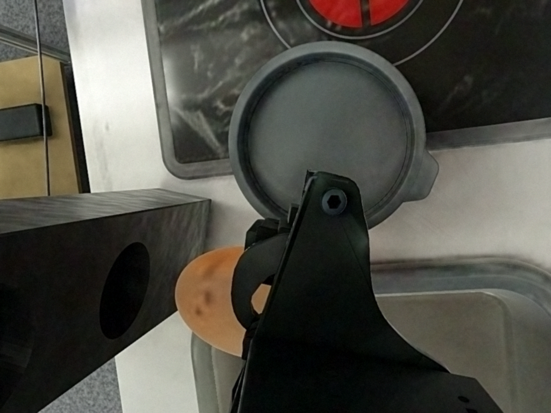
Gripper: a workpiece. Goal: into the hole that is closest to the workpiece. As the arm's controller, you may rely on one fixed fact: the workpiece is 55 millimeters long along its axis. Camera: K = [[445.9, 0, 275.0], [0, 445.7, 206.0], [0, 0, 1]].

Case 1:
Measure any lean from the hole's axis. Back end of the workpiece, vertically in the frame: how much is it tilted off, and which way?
2°, up
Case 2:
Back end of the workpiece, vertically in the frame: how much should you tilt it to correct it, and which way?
2°, down
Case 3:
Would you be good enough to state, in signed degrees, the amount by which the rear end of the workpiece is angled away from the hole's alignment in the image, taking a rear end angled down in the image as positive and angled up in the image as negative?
-2°
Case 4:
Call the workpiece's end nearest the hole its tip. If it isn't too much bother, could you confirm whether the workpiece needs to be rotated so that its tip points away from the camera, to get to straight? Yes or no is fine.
Yes
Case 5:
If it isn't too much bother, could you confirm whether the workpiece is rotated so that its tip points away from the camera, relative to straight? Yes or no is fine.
No
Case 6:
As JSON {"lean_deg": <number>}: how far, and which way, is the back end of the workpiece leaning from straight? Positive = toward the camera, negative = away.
{"lean_deg": -13}
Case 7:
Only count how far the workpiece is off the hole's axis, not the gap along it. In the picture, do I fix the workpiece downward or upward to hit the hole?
Fix it downward in the picture.
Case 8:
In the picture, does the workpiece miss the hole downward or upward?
It misses upward in the picture.
